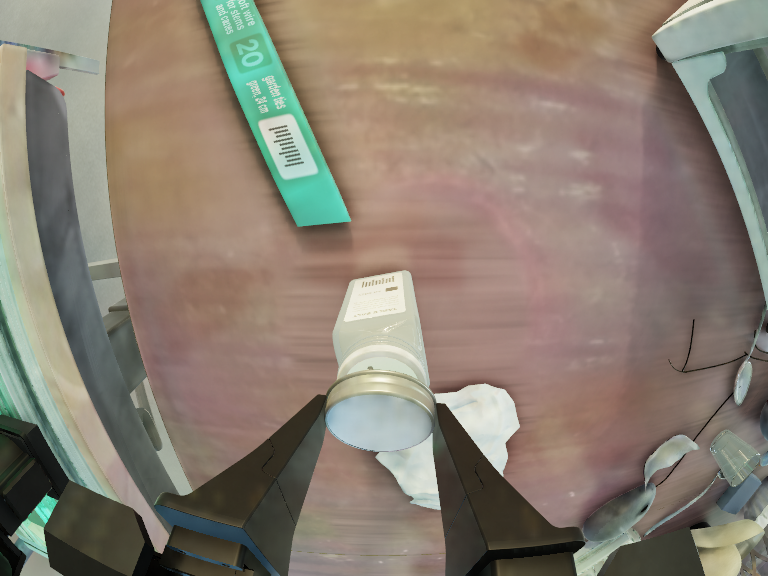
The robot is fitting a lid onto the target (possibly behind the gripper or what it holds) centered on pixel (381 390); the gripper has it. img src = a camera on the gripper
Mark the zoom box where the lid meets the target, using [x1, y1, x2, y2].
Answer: [300, 320, 500, 520]
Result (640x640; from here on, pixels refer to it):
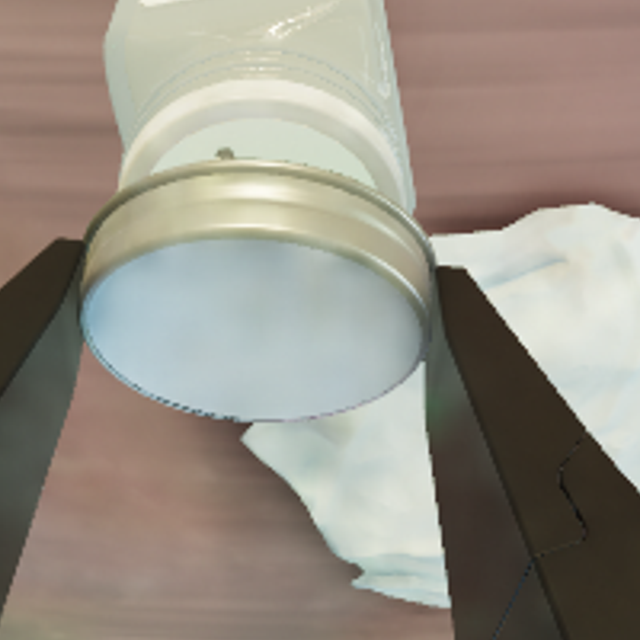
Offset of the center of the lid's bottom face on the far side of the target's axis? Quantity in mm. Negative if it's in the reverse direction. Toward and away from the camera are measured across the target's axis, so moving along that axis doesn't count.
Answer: 0.0
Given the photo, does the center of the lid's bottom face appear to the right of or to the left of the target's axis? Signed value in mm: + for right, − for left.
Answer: 0.1
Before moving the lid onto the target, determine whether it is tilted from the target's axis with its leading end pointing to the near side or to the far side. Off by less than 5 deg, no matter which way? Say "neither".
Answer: near side
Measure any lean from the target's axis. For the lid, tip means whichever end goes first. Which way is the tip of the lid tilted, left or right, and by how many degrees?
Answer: Right, 2 degrees
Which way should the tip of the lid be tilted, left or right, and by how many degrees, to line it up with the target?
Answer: Left, 2 degrees
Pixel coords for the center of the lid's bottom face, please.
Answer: (258, 271)
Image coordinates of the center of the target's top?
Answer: (259, 226)
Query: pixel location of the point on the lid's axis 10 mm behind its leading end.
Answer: (254, 336)
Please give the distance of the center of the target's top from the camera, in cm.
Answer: 16.1 cm
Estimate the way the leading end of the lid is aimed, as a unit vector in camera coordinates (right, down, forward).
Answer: [0.05, -0.58, 0.81]
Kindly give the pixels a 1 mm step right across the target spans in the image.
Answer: 7.5
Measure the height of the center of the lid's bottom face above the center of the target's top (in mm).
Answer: 10.0 mm
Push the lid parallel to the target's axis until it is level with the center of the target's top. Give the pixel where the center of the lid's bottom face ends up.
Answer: (260, 227)
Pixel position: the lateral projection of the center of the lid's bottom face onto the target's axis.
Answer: (257, 270)
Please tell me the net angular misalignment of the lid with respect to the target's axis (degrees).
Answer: 17 deg
